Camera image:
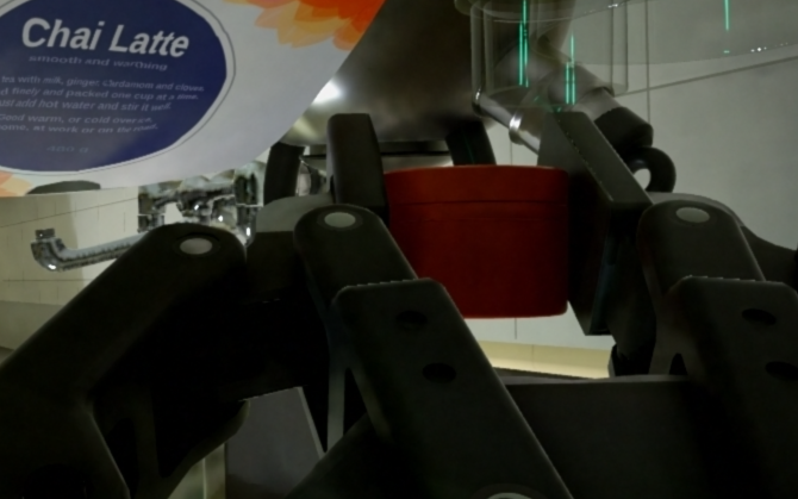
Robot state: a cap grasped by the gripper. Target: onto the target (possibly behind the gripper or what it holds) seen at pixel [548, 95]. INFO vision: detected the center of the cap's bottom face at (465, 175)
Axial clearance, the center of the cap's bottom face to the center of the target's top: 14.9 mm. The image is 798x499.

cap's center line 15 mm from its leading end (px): (466, 268)
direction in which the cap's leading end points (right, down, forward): [-0.01, -1.00, -0.01]
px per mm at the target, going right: 6.0
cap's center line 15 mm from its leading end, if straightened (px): (466, 268)
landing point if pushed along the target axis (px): (463, 82)
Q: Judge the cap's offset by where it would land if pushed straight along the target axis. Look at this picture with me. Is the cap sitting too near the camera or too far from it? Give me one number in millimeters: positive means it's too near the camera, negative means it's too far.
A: +17.2 mm
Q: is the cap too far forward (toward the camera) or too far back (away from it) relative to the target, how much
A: too far forward, 17.2 mm
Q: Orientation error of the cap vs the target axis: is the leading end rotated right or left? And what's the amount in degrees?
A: 0°
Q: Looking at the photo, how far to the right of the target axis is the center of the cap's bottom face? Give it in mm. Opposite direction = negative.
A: -13.7
